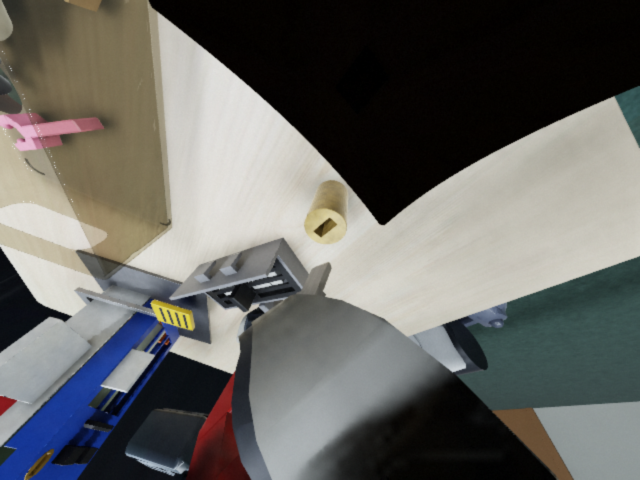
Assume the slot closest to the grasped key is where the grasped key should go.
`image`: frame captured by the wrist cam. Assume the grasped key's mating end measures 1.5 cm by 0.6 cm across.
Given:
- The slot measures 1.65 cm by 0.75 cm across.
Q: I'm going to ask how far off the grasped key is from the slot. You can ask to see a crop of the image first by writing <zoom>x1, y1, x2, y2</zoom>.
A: <zoom>260, 200, 380, 320</zoom>
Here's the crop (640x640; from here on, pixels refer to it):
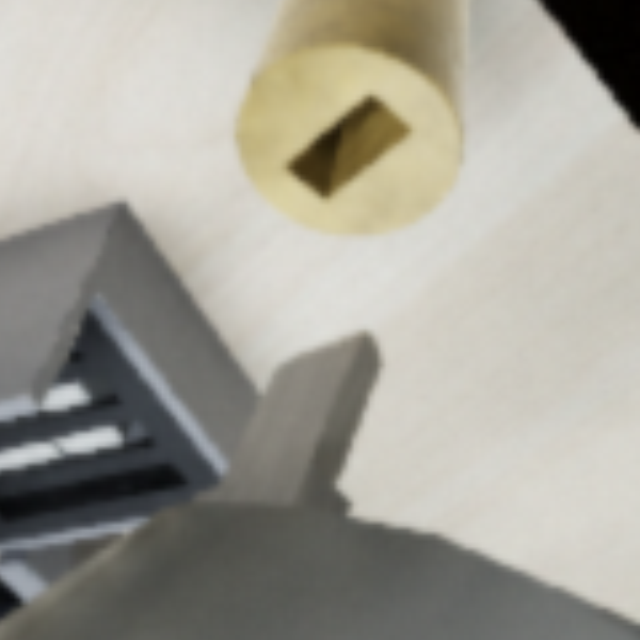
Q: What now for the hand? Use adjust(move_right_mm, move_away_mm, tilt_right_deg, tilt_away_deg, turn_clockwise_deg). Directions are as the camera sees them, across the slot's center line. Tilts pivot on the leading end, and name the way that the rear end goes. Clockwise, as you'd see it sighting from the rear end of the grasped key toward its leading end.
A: adjust(-3.1, -2.5, 10, -2, -8)
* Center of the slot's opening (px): (347, 149)
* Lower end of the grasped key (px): (336, 345)
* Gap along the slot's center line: 0.0320 m
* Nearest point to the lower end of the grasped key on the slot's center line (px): (310, 323)
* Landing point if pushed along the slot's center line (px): (367, 169)
